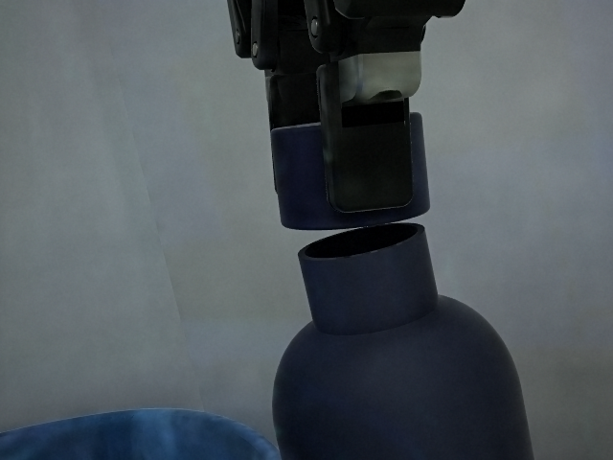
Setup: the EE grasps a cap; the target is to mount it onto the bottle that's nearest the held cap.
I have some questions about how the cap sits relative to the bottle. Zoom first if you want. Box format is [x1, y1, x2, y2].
[220, 90, 470, 340]
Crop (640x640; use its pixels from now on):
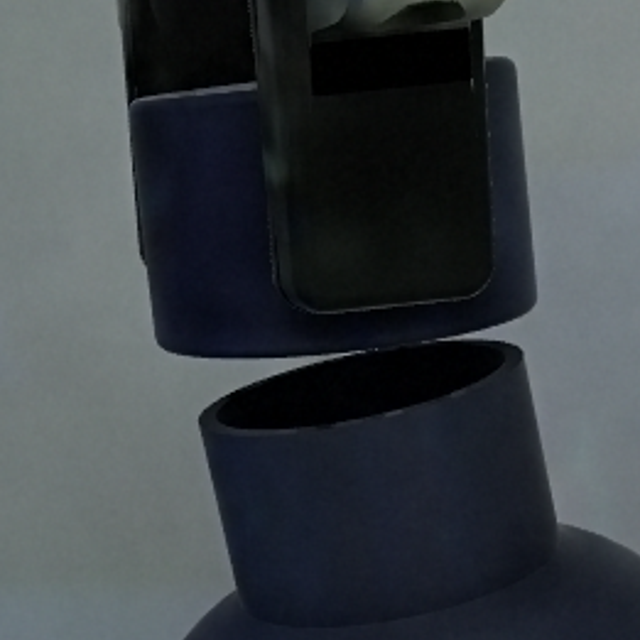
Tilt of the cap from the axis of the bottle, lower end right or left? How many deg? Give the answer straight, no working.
6° left
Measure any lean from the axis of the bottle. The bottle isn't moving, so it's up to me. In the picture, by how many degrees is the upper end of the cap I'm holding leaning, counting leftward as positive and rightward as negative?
-6°
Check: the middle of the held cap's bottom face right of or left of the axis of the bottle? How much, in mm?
0.1 mm left
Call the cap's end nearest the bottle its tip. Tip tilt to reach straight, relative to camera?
2° away from the camera.
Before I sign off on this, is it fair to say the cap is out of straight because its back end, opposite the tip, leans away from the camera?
Yes
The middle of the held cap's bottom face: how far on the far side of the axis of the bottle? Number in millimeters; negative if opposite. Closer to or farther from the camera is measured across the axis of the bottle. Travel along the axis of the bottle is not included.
2.9
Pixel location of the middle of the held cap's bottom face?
(346, 325)
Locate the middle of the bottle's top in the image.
(359, 384)
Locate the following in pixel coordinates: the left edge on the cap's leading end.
(156, 346)
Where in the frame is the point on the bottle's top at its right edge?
(523, 350)
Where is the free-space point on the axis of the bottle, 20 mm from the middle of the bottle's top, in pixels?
(321, 207)
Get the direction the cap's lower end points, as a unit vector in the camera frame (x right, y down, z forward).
[0.12, 0.98, 0.15]
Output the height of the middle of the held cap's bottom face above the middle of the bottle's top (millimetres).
6.2
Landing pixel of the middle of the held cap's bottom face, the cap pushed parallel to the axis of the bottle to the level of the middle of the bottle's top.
(357, 379)
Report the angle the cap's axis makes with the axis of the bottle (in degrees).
6
